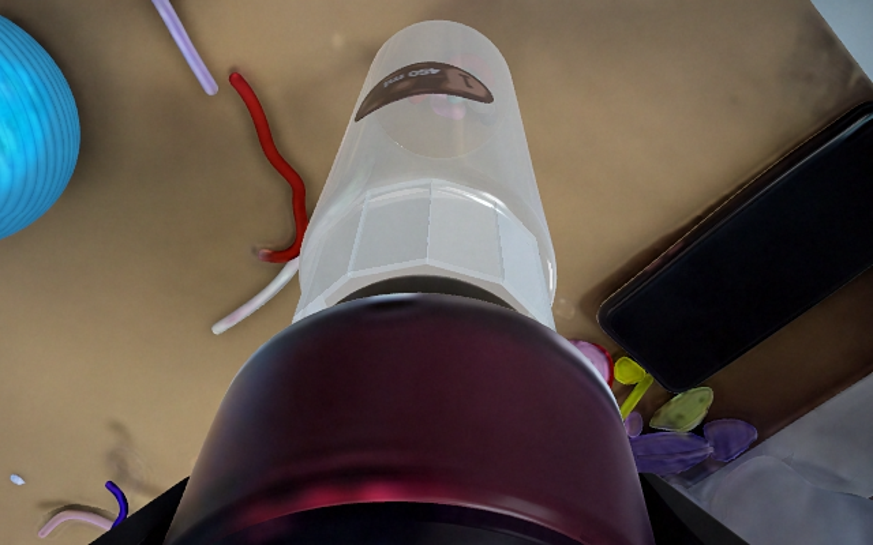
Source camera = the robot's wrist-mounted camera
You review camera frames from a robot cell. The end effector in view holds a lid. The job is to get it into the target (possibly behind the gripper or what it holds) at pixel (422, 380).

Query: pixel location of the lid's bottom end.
(426, 366)
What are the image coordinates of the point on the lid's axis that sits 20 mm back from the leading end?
(421, 437)
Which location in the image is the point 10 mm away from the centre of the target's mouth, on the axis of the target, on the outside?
(420, 413)
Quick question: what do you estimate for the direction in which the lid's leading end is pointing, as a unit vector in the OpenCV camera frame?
[0.02, -0.52, 0.85]
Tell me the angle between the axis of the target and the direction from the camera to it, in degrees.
41 degrees
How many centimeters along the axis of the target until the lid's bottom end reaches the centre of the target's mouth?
0.58 cm
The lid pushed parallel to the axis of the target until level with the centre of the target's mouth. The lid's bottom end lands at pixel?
(427, 348)
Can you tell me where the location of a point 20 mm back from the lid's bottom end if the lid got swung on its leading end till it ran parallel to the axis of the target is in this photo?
(422, 438)
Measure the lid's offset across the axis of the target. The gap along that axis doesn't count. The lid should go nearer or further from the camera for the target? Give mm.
Further, 9.0 mm.
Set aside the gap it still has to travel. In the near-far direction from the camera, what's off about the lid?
It's too near the camera.
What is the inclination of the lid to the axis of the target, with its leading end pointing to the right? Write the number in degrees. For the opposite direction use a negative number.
0
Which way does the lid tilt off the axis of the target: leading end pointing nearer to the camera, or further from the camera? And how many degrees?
0 degrees
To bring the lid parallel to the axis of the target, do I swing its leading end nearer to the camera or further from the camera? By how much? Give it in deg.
0 degrees
